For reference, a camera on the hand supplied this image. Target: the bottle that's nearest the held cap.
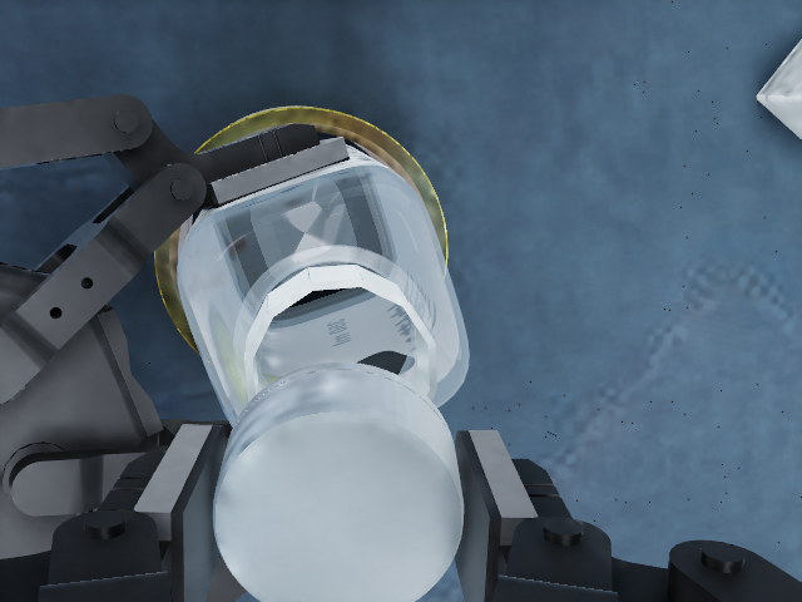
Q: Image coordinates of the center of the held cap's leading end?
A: (341, 467)
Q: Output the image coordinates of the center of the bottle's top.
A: (342, 374)
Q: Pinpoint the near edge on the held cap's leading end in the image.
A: (314, 363)
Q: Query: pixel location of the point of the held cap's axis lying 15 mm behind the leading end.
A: (339, 513)
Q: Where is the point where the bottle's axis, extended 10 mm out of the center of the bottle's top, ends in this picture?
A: (347, 391)
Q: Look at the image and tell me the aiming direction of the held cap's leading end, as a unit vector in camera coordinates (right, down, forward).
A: [-0.04, -0.32, 0.95]
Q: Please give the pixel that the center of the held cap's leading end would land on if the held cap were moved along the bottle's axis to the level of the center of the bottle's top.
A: (339, 457)
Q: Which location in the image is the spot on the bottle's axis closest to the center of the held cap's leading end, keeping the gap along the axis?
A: (344, 382)
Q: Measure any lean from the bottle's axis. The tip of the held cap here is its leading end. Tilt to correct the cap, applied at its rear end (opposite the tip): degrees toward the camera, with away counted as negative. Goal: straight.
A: 5°
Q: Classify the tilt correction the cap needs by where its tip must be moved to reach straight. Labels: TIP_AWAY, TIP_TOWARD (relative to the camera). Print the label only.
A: TIP_AWAY
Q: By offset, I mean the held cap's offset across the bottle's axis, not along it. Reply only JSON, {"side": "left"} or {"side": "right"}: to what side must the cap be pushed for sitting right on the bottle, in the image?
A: {"side": "right"}
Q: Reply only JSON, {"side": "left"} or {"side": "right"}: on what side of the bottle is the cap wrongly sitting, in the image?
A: {"side": "left"}
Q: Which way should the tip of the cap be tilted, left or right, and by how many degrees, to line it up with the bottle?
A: Left, 7 degrees
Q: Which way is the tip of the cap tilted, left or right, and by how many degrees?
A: Right, 7 degrees
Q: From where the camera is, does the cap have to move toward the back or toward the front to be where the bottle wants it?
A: front
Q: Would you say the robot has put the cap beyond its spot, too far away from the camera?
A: Yes
